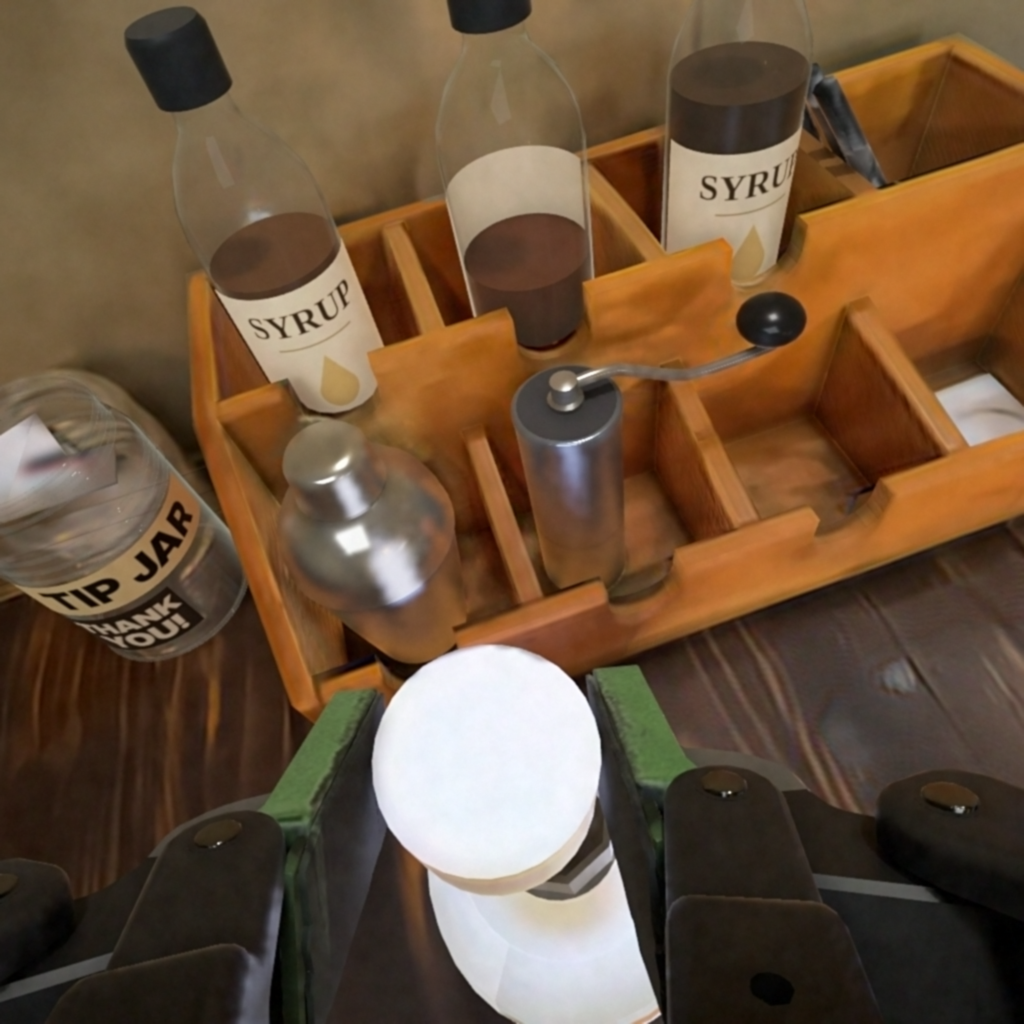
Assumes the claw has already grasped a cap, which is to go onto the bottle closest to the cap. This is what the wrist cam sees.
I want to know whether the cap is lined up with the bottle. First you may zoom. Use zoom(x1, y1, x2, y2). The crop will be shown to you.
zoom(290, 610, 660, 980)
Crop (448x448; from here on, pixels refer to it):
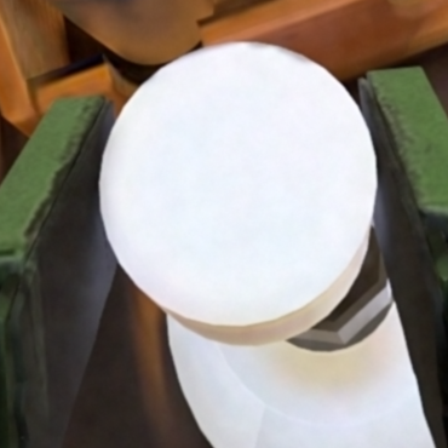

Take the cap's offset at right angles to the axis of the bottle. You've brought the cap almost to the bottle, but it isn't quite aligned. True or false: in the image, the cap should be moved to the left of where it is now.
False

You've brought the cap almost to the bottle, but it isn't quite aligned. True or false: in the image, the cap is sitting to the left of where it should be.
True

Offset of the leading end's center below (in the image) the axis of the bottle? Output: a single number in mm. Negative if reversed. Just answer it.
1.6

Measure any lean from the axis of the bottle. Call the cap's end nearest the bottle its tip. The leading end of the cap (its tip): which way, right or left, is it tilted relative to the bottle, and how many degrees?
Left, 5°

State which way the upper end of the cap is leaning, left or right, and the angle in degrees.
Right, 5 degrees
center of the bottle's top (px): (311, 242)
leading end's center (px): (249, 209)
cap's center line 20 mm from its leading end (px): (235, 166)
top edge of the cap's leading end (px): (251, 93)
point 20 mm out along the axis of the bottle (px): (297, 214)
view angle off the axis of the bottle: 13 degrees
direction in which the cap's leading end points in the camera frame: [0.06, 0.58, 0.81]

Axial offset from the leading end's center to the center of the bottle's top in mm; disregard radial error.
Can't tell exactly when looking along the axis: about 25 to 41 mm. A look from the side would help.
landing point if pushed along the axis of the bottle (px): (280, 254)
